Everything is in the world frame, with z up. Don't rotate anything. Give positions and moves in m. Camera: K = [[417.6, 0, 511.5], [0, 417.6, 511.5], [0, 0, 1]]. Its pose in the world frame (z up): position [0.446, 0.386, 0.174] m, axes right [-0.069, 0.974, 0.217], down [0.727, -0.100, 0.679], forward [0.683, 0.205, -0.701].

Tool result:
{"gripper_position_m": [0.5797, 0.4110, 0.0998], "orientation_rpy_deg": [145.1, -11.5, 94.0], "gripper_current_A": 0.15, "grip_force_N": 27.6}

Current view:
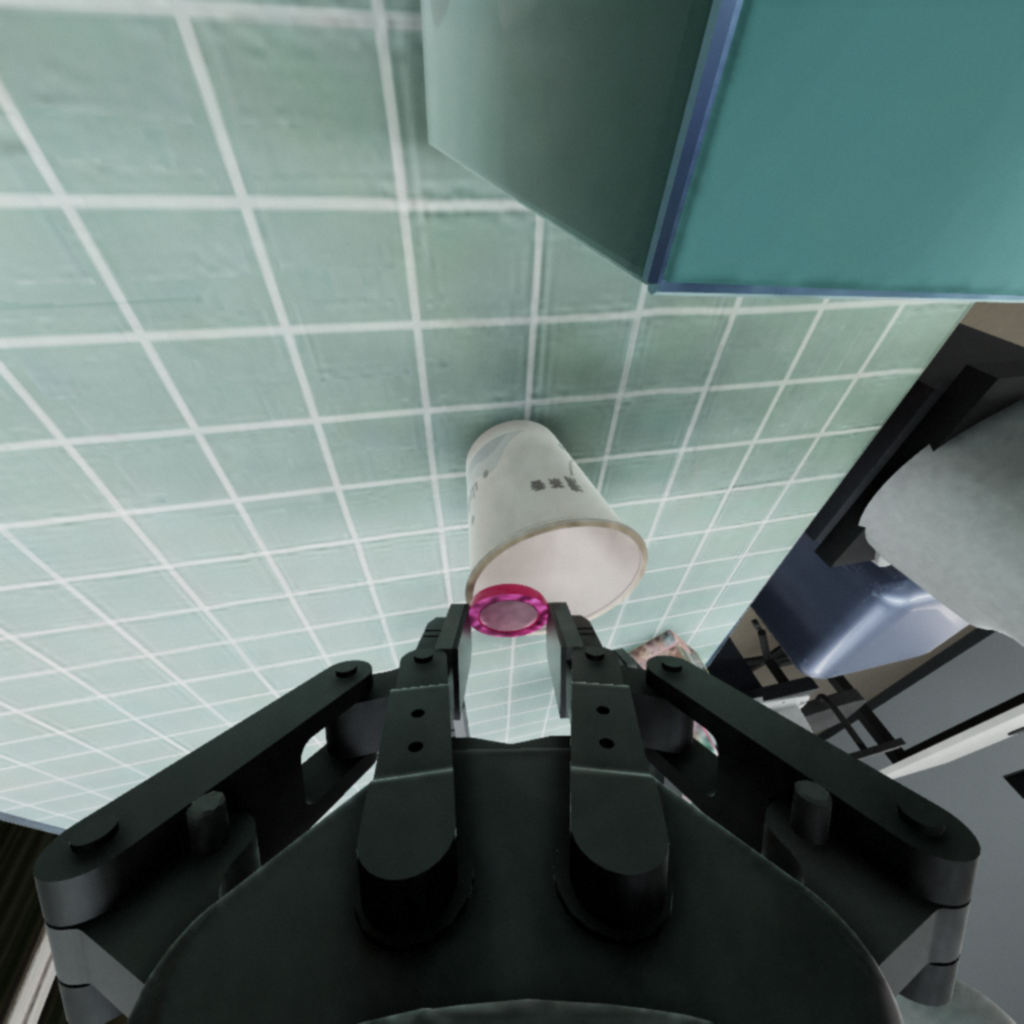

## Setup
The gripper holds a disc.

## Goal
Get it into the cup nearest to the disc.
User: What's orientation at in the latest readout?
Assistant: [145.1, -11.5, 94.0]
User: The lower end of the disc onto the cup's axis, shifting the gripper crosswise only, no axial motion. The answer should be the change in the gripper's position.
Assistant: [0.0013, 0.0220, 0.0000]
